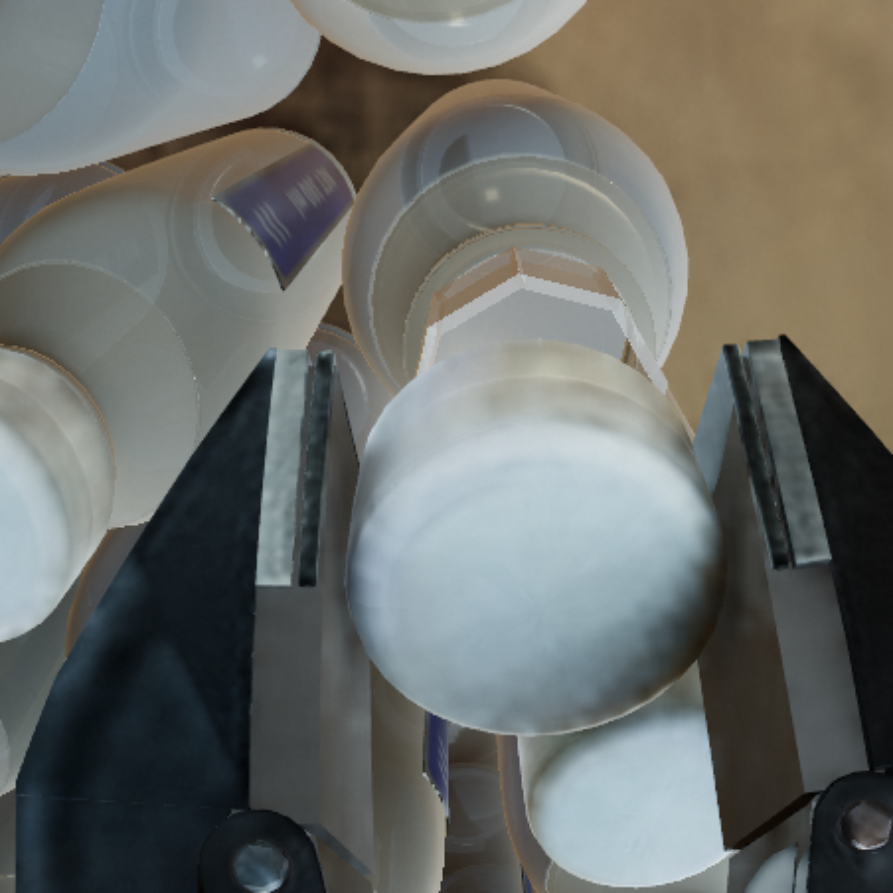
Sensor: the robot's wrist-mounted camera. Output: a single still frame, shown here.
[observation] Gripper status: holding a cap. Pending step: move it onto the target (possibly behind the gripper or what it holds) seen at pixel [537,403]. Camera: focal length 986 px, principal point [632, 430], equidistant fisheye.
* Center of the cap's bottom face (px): [528, 492]
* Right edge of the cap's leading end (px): [695, 467]
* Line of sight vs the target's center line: 20.2°
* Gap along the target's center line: 8.6 mm
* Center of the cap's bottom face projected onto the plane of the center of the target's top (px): [523, 457]
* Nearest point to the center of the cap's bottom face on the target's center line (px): [542, 434]
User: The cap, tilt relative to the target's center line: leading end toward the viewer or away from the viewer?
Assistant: Toward
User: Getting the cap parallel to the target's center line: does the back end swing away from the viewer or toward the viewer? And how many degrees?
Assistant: Toward, 6.2°
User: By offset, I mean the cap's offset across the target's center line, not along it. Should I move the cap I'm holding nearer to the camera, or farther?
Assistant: I should move it nearer.
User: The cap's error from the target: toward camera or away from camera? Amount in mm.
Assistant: Away from camera, 5.6 mm.
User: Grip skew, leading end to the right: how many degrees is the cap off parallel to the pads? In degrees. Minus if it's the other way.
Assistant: 0.5
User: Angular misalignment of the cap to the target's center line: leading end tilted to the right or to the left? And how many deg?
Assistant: Right, 1.3°
